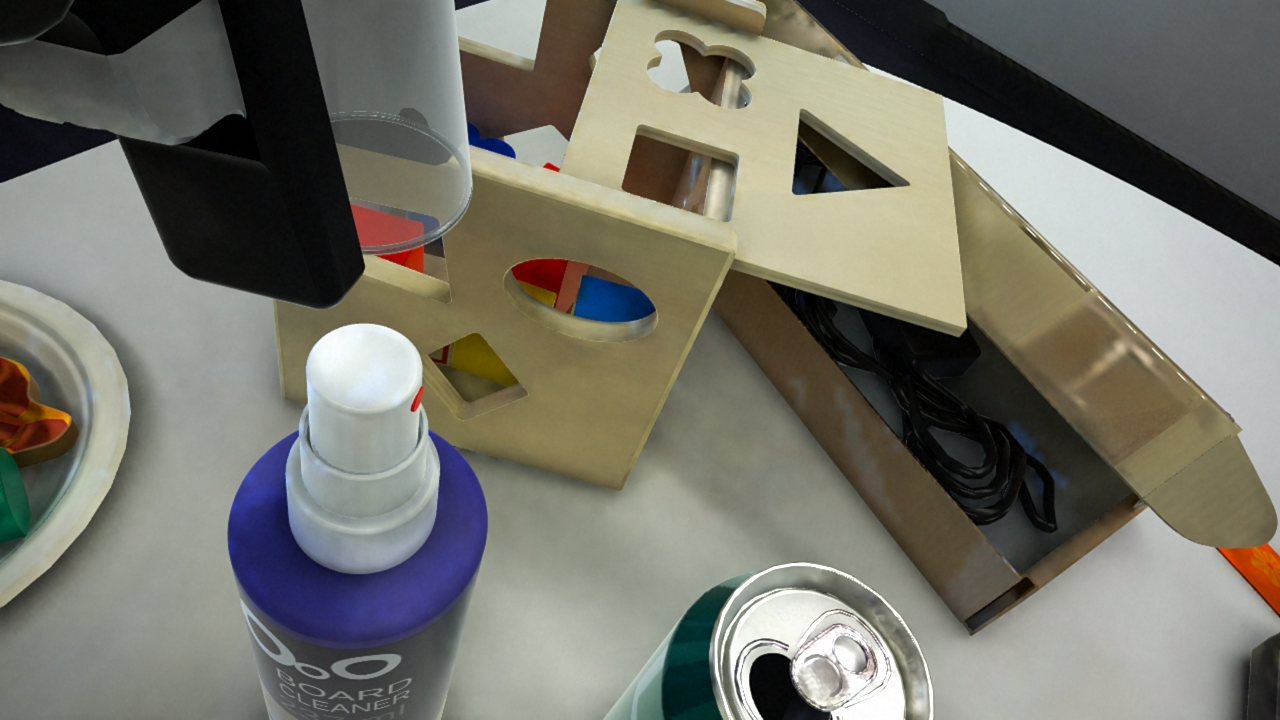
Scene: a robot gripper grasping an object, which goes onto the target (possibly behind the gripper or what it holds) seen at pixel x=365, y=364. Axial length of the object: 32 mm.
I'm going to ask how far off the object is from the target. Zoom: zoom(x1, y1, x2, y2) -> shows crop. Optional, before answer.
zoom(50, 0, 670, 620)
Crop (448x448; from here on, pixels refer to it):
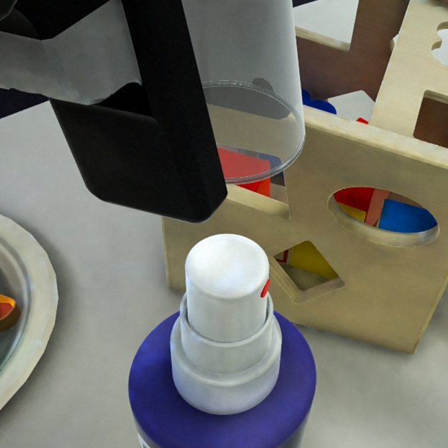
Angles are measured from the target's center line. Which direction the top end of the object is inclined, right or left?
It is inclined to the left.
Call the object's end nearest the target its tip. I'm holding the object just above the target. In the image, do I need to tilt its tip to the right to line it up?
No
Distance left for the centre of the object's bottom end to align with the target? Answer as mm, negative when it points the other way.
0
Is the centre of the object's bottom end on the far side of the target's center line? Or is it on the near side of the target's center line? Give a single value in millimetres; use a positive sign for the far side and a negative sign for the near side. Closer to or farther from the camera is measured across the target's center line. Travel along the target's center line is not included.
0
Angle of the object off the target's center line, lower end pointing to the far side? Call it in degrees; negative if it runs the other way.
-1
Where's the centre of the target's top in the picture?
(228, 263)
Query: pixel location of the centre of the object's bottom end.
(228, 131)
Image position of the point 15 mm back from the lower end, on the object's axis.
(224, 56)
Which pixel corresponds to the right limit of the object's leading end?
(305, 133)
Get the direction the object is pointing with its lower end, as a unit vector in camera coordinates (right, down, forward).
[-0.19, 0.61, 0.77]
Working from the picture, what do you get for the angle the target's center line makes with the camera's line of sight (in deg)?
36
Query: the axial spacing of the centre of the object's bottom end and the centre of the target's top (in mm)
39
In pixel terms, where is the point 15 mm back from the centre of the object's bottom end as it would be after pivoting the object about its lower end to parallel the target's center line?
(230, 58)
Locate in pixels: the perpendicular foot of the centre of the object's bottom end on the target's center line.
(231, 131)
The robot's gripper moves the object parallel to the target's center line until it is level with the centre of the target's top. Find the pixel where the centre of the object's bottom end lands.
(226, 263)
